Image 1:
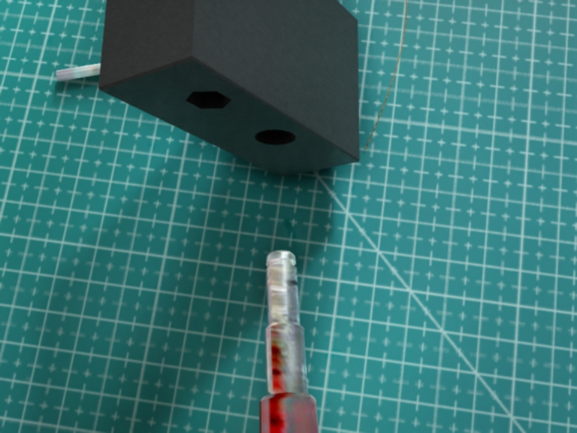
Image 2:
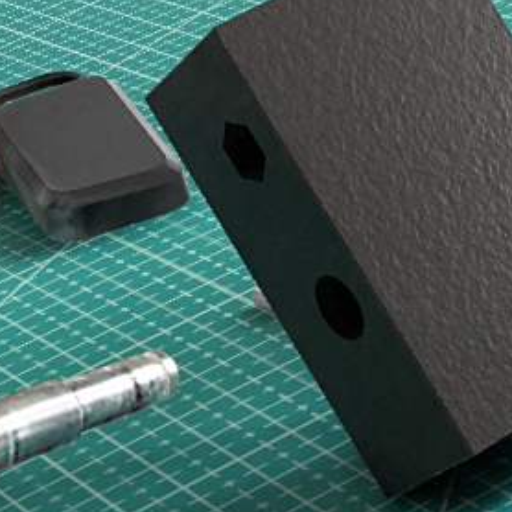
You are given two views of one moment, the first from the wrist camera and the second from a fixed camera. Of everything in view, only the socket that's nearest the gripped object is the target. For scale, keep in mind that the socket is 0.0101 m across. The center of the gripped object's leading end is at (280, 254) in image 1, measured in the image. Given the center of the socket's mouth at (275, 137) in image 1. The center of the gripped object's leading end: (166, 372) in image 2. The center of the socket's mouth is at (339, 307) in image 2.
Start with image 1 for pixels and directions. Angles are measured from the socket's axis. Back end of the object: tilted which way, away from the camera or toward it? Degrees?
Toward the camera, 11°
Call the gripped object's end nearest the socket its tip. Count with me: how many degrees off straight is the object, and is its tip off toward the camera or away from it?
11 degrees, away from the camera.
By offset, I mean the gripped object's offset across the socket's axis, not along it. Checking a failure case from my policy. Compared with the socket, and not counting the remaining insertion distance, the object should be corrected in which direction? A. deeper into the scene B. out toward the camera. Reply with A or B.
A
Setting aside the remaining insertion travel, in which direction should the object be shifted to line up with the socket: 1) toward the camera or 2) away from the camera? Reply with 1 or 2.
2
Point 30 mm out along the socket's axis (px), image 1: (272, 256)
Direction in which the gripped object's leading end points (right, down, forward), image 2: [0.79, -0.26, 0.56]
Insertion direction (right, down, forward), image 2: [0.79, -0.42, 0.45]
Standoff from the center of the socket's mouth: 31 mm
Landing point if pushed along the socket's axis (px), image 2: (339, 273)
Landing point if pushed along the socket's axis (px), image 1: (282, 128)
